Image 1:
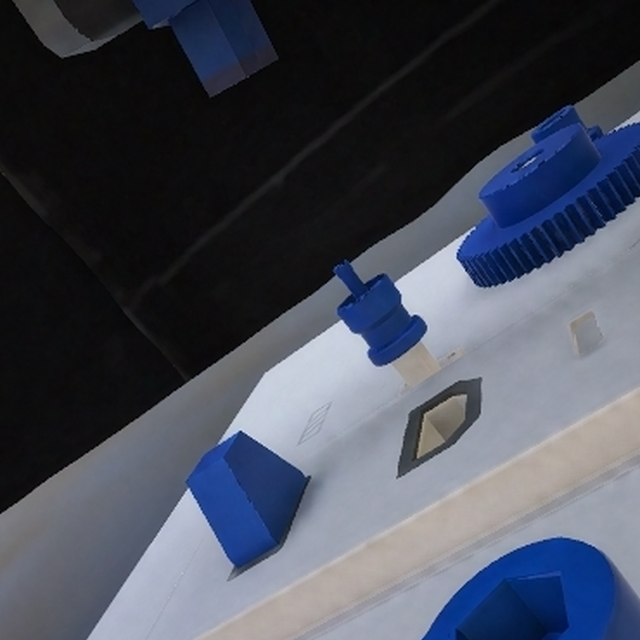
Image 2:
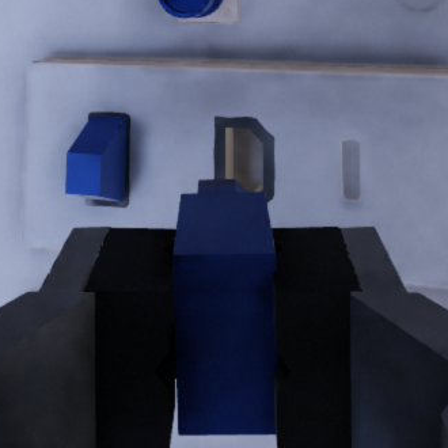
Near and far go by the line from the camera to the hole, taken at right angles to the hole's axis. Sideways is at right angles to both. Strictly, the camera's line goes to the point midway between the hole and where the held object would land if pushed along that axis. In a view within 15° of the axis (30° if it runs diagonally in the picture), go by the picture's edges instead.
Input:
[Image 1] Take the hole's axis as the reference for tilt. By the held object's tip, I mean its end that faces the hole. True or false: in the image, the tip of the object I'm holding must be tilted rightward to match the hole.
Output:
True

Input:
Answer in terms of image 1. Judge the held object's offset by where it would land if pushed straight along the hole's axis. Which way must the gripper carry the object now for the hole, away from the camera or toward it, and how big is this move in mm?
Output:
Toward the camera, 4 mm.

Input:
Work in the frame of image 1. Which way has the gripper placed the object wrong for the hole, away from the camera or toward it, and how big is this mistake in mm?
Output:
Away from the camera, 4 mm.

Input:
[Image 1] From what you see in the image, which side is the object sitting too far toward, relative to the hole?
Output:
The right

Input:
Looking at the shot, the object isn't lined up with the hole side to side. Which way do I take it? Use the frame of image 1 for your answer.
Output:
Left

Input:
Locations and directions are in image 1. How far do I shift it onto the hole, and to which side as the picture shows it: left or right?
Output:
8 mm to the left

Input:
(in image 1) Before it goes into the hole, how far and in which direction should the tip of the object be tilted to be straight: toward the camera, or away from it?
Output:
9° toward the camera

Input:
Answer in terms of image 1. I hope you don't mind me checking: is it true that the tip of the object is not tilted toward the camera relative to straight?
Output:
Yes

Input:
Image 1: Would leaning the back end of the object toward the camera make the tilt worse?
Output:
Yes
